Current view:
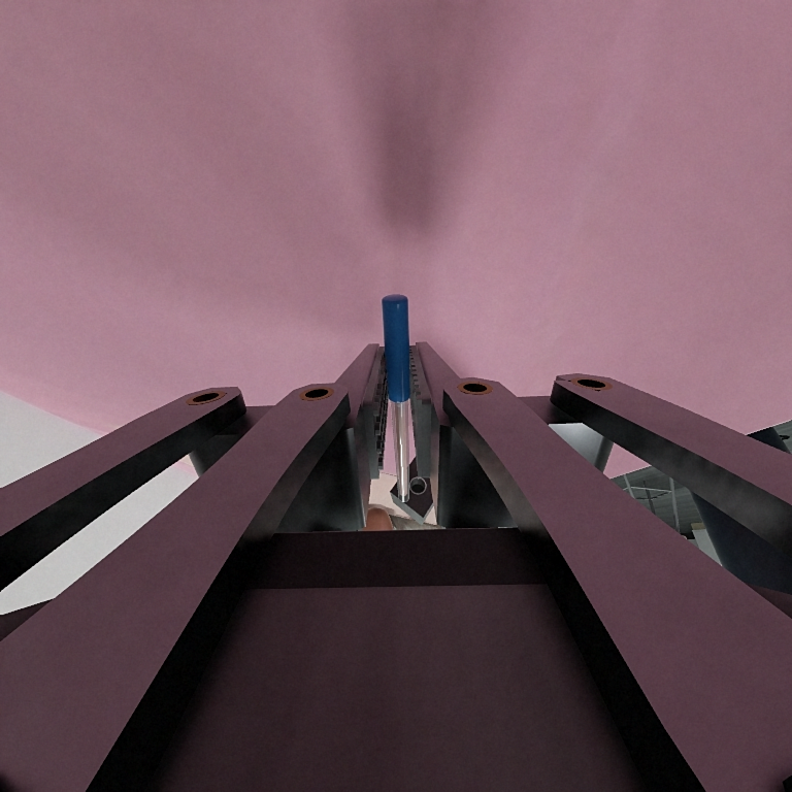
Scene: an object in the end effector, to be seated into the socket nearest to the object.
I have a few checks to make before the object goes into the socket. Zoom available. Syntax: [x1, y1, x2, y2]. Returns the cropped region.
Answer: [350, 440, 460, 550]
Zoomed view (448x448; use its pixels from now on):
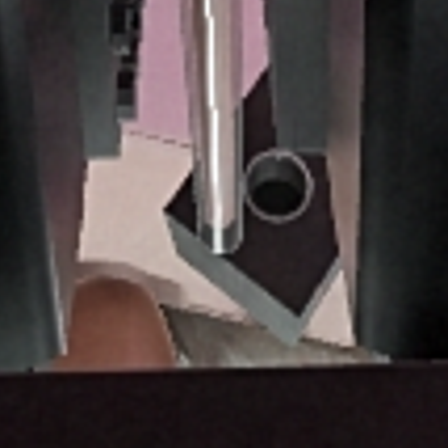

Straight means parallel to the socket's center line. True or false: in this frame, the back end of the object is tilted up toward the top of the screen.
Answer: True

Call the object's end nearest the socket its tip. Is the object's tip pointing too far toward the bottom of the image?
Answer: Yes

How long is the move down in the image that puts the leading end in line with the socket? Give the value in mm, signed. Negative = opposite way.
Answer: -8.1

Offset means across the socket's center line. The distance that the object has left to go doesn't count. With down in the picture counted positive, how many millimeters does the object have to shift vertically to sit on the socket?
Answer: -8.1 mm

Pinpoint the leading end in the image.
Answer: (220, 236)

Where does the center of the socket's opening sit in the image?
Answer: (277, 185)

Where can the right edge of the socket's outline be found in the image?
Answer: (307, 184)

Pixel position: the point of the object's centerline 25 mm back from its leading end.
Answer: (216, 142)

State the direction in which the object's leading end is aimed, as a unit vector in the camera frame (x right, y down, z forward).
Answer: [0.04, 0.77, 0.63]

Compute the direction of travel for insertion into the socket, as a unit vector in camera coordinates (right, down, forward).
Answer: [0.05, 0.55, 0.84]

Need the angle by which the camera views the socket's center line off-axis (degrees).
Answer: 14

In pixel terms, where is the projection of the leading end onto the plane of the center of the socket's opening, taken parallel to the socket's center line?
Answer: (221, 239)

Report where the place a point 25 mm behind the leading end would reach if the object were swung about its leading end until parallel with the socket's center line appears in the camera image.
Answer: (215, 196)

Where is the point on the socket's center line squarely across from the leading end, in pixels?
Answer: (277, 181)
